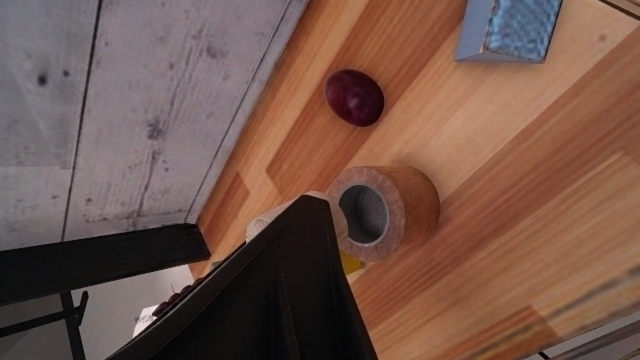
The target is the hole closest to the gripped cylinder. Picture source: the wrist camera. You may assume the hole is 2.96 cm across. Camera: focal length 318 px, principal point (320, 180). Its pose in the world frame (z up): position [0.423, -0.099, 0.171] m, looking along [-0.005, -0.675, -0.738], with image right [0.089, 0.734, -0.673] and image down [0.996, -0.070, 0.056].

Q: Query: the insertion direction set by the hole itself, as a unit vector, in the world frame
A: [0.00, 0.00, -1.00]
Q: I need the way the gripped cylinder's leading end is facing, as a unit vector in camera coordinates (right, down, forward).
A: [0.62, -0.30, 0.72]
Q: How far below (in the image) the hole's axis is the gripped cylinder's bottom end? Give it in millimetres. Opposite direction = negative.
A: -0.7
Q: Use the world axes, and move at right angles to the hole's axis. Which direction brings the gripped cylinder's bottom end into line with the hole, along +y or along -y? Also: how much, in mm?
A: -y, 0.5 mm
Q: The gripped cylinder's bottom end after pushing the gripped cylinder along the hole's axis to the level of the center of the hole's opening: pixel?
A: (361, 212)
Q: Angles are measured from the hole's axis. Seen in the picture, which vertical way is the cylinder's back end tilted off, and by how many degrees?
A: Down, 14°
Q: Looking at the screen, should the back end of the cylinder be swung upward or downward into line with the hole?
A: upward
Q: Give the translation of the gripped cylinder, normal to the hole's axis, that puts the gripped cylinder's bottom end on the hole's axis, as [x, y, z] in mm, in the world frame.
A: [0.8, -0.5, 0.0]
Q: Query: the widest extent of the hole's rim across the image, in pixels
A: 60 px
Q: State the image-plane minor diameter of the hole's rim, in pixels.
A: 48 px
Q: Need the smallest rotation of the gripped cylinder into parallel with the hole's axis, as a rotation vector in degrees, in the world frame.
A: [0, -14, 0]
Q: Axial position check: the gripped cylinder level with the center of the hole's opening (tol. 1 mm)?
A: no
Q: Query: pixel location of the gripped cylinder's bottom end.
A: (321, 221)
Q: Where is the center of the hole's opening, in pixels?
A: (360, 214)
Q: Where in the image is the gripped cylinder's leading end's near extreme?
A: (345, 216)
